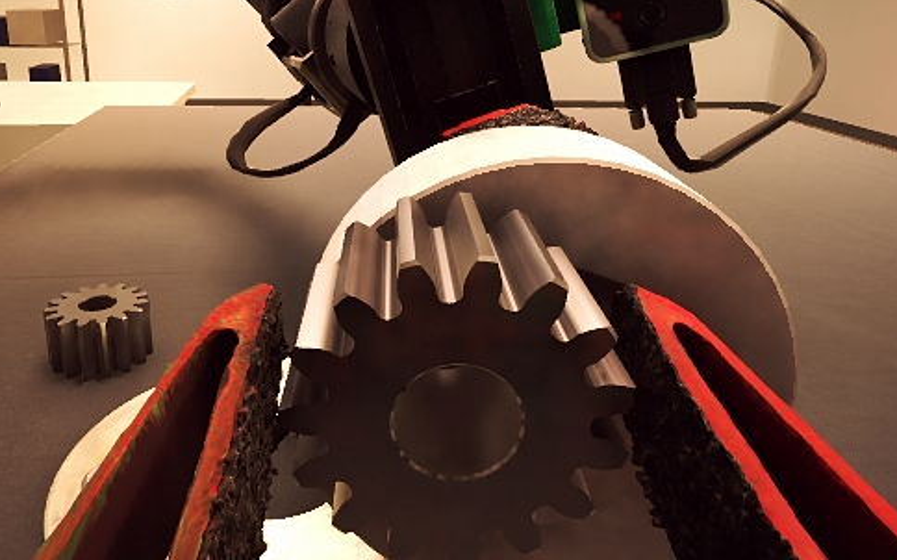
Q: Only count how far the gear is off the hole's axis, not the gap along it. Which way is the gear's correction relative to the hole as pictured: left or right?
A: Right

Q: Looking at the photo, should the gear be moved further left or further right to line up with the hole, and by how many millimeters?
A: Further right, 12 mm

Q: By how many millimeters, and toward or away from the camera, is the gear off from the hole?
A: 20 mm toward the camera.

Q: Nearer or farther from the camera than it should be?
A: nearer
